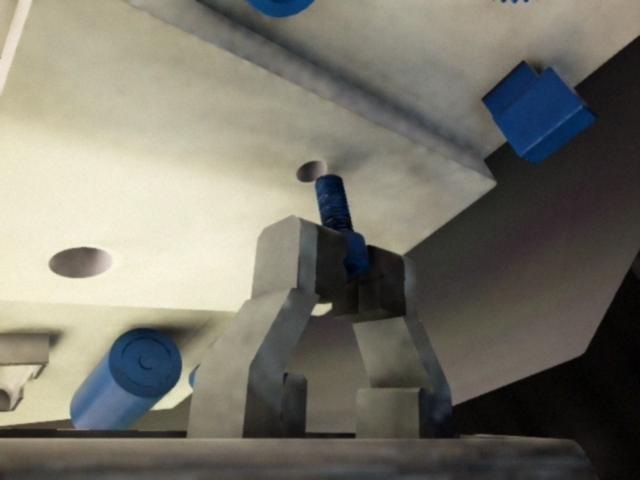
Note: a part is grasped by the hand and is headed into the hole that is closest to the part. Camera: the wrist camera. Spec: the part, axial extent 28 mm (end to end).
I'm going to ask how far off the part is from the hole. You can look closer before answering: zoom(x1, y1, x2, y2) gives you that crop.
zoom(250, 120, 390, 260)
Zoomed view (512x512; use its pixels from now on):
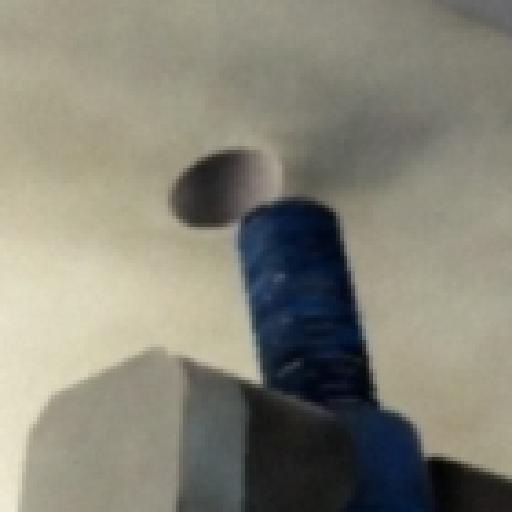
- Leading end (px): [286, 226]
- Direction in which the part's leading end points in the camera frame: [-0.15, -0.85, 0.50]
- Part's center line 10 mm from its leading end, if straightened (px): [327, 329]
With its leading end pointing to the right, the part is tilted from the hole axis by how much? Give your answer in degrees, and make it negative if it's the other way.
8.5
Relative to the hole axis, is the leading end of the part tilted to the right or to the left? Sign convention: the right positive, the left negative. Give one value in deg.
8.5
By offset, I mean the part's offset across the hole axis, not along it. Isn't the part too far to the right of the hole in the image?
Yes
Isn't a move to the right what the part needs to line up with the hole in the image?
No
